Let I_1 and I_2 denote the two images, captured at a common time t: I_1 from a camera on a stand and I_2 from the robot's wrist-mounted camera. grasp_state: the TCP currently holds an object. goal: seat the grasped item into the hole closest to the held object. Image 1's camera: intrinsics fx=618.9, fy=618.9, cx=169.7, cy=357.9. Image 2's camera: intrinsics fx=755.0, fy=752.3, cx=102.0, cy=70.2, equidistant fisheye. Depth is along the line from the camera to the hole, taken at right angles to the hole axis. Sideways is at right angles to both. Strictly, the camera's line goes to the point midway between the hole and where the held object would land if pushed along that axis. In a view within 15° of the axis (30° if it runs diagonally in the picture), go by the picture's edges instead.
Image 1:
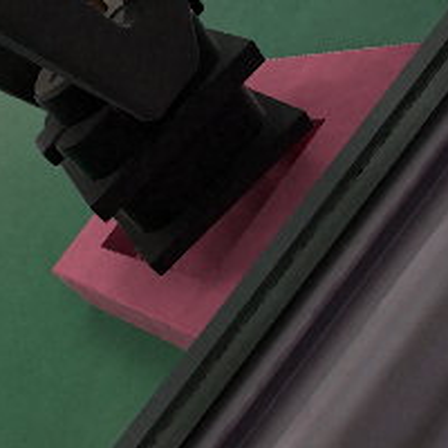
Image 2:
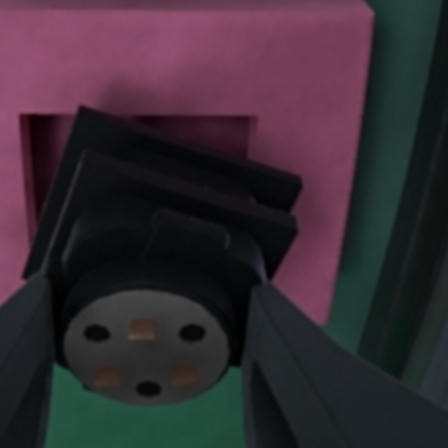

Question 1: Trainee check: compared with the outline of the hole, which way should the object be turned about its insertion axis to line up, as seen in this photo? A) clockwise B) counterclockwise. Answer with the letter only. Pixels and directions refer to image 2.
B
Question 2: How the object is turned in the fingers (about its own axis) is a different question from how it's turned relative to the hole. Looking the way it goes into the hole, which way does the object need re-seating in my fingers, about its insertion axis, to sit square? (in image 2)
Counterclockwise
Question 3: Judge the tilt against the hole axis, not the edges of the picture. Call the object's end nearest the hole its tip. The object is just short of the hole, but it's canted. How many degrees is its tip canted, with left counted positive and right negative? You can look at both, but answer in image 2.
-2°
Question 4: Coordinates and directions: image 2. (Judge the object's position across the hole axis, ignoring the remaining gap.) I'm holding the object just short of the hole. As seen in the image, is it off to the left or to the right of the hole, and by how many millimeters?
To the right, 3.8 mm
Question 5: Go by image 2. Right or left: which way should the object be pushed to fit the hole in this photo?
It should be pushed to the left.
